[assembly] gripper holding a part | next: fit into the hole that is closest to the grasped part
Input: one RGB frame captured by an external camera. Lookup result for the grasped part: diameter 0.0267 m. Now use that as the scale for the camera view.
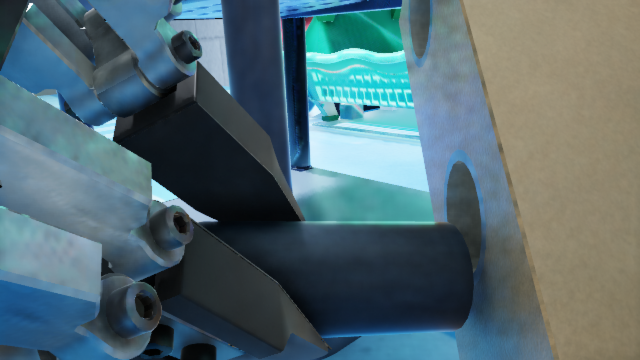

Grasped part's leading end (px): (446, 275)
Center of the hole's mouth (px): (461, 217)
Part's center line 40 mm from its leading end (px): (288, 279)
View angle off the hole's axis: 74 deg
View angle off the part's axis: 64 deg
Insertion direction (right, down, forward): [1.00, -0.06, 0.01]
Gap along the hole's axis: 6 mm
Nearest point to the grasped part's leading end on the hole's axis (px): (440, 218)
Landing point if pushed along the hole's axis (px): (468, 274)
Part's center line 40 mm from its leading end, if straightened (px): (287, 285)
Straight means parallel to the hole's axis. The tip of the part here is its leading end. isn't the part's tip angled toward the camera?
no
